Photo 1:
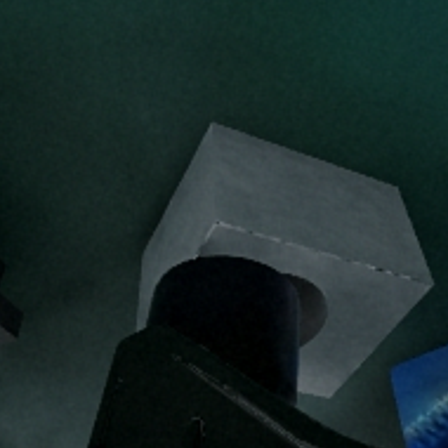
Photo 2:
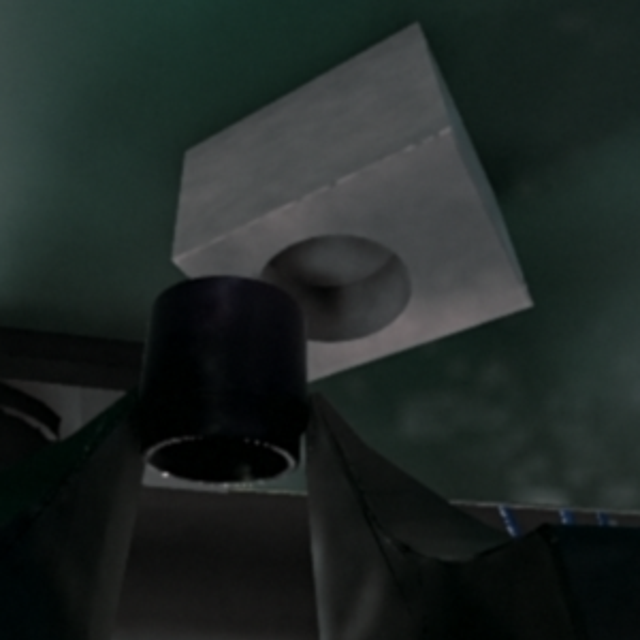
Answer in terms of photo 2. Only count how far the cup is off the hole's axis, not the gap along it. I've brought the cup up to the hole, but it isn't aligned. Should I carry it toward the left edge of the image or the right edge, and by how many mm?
The right edge, 25.9 mm
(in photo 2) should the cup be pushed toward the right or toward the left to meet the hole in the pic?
toward the right
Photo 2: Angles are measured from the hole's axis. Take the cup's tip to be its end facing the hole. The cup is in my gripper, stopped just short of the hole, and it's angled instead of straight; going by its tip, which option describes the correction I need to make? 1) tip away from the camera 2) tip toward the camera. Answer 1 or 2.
1
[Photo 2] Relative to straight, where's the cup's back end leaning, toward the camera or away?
It's leaning away from the camera.
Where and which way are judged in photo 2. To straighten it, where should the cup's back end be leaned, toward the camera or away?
It should be leaned toward the camera.
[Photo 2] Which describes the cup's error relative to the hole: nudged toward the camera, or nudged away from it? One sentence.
It's nudged toward the camera.
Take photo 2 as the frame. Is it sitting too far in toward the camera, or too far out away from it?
Too far in toward the camera
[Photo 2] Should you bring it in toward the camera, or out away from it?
Out away from it
